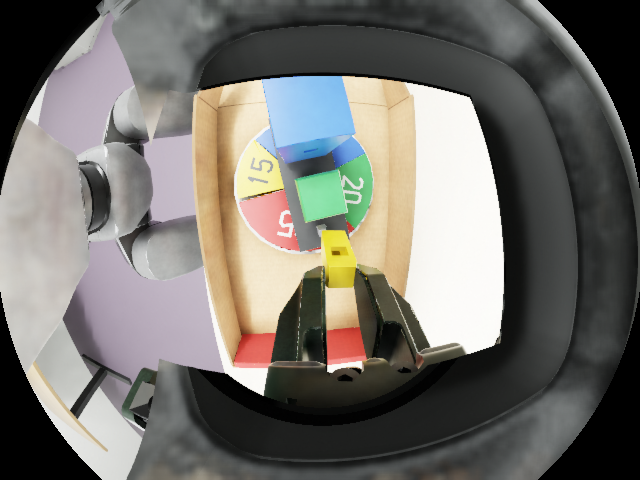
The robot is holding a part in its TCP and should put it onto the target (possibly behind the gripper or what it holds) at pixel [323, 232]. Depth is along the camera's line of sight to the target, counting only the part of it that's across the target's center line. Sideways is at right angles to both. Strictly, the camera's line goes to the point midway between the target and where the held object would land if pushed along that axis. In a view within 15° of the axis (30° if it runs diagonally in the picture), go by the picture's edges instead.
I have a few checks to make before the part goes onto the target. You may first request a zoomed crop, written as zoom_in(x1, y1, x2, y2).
zoom_in(290, 200, 390, 300)
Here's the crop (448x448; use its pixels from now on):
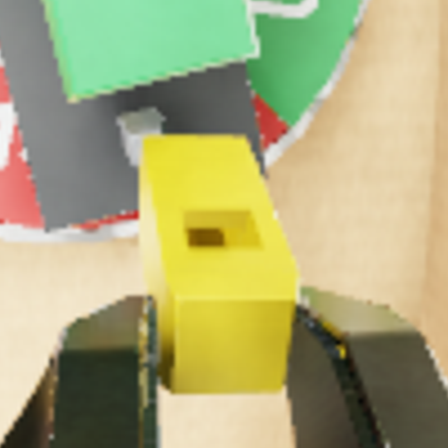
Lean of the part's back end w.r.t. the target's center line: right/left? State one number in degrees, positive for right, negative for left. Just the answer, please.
-7
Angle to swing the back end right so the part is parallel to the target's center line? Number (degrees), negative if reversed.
7
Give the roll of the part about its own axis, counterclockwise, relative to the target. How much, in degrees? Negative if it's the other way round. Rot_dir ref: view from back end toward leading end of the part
-14
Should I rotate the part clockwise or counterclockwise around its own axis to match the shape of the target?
counterclockwise
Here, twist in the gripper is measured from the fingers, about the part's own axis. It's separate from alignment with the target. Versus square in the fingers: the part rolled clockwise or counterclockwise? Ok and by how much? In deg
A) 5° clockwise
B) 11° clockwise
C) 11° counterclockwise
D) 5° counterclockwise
A
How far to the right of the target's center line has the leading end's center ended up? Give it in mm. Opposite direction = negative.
2.6
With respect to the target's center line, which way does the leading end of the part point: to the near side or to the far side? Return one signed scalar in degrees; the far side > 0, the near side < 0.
-7
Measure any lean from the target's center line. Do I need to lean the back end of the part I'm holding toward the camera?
Yes.
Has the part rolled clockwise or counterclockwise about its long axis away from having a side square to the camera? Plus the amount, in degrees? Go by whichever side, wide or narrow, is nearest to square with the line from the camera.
clockwise, 16°
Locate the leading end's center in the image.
(191, 183)
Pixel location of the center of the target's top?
(149, 146)
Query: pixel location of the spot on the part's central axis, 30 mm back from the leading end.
(220, 302)
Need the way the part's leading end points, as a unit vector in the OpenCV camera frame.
[-0.06, -0.43, 0.90]
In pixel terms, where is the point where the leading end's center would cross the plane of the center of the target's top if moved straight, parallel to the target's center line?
(167, 143)
